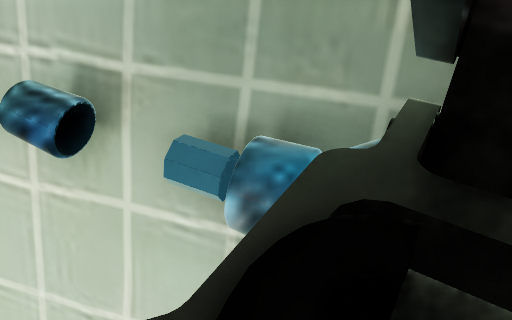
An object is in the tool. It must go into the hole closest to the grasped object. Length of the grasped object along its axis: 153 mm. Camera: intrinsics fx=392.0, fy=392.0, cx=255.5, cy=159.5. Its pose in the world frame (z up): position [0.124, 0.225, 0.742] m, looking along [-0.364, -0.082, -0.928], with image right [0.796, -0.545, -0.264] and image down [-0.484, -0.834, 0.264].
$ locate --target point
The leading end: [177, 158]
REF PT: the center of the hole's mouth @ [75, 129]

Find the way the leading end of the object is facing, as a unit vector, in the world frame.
[-0.69, 0.72, -0.09]
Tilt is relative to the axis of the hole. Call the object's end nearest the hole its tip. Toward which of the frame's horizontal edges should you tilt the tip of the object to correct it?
Toward the top edge
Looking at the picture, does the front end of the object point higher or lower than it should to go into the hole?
lower
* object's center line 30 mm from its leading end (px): [275, 191]
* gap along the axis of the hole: 31 mm
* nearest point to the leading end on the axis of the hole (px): [168, 169]
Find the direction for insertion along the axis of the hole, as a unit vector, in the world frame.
[-0.61, 0.80, -0.01]
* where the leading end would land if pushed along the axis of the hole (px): [86, 120]
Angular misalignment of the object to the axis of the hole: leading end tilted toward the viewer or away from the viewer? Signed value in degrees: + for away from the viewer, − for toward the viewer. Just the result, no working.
7
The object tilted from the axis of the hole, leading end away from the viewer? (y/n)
yes
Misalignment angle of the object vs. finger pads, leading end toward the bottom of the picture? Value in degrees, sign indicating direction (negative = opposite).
0
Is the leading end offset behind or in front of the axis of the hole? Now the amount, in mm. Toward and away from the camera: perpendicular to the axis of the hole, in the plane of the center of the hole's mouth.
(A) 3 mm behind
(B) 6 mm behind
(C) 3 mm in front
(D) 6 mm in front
A
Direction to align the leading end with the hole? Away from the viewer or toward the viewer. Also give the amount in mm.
toward, 3 mm
